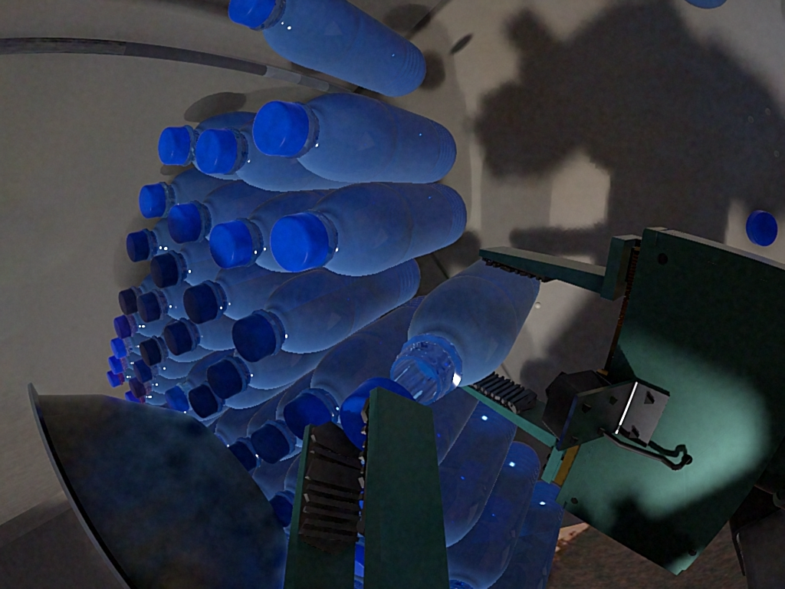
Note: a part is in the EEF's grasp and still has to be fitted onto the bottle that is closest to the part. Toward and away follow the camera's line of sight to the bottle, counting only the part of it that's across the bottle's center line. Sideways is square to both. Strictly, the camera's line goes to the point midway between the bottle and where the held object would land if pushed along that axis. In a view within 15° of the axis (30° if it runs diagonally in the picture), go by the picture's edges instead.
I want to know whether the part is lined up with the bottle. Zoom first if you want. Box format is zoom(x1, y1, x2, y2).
zoom(320, 310, 460, 450)
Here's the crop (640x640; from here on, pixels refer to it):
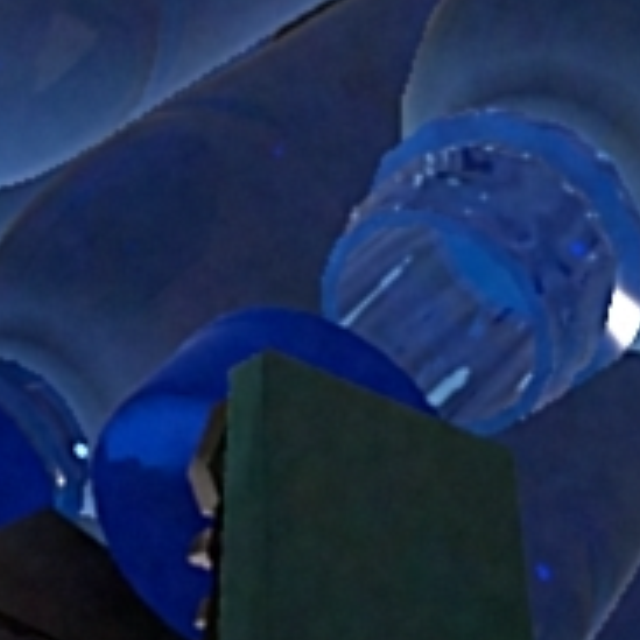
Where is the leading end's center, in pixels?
(311, 457)
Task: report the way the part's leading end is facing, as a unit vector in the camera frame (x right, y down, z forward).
[0.49, -0.27, 0.83]
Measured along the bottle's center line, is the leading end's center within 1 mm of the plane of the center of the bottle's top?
no
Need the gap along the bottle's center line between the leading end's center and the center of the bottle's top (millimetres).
20.2 mm
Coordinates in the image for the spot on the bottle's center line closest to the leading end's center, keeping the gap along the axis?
(327, 431)
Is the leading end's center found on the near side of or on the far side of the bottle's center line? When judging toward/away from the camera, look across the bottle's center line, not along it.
far side
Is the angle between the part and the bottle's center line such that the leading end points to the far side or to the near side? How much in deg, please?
near side, 1°
